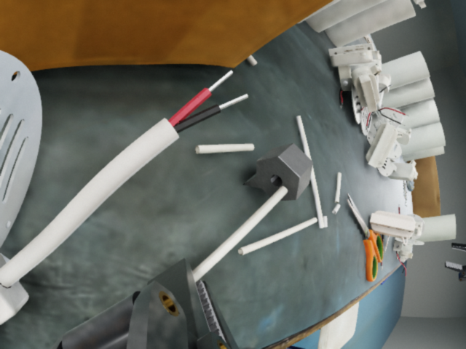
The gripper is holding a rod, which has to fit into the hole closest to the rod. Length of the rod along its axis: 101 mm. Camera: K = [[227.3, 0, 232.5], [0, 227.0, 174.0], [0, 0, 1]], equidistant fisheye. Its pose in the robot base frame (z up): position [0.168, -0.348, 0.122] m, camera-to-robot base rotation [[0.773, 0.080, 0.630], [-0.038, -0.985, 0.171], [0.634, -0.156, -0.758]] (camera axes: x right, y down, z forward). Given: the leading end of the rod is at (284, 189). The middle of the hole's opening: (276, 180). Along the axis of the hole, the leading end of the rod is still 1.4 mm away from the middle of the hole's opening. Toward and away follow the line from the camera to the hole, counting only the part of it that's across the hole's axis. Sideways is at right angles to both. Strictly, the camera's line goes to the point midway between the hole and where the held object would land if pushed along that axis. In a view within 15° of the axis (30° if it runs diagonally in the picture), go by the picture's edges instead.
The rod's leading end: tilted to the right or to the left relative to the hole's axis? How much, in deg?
1° right
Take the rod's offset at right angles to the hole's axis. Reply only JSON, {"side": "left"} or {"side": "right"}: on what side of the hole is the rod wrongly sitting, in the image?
{"side": "right"}
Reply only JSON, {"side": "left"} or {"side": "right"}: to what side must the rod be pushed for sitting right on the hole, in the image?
{"side": "left"}
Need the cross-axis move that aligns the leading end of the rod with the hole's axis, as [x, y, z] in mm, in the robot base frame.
[-3.4, 5.1, -4.0]
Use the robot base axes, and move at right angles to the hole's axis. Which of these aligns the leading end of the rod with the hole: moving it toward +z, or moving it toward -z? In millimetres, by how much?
4.0 mm -z
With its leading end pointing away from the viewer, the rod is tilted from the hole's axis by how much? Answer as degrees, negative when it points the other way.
-11
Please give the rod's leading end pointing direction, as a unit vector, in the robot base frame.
[0.77, 0.61, 0.18]
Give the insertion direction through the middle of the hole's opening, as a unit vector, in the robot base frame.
[0.83, 0.55, 0.00]
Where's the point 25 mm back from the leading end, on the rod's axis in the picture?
(258, 216)
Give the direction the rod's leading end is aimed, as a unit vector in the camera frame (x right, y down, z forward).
[0.69, -0.56, 0.46]
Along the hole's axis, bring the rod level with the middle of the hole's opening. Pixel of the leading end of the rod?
(285, 188)
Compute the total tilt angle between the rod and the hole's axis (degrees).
11
